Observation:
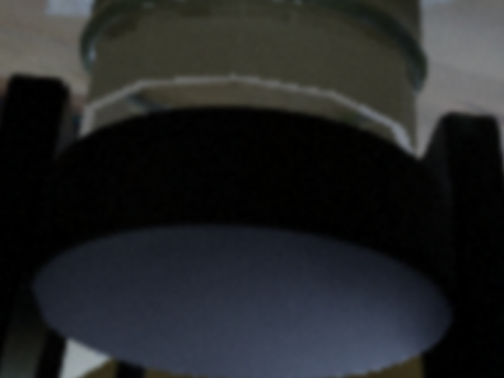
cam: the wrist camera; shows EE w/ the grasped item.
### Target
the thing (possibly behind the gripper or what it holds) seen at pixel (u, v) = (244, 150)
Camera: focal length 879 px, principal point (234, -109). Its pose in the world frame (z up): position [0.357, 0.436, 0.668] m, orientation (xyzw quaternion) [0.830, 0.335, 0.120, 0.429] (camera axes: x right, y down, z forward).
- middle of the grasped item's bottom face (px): (244, 208)
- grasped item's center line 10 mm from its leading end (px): (240, 288)
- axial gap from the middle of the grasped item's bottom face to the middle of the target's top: 7.5 mm
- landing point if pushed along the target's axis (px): (249, 151)
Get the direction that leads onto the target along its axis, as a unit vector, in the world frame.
[0.00, 0.00, -1.00]
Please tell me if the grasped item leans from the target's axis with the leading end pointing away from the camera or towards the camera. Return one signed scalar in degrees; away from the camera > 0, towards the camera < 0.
8
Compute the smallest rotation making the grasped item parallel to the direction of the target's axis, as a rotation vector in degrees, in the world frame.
[7, 4, 0]
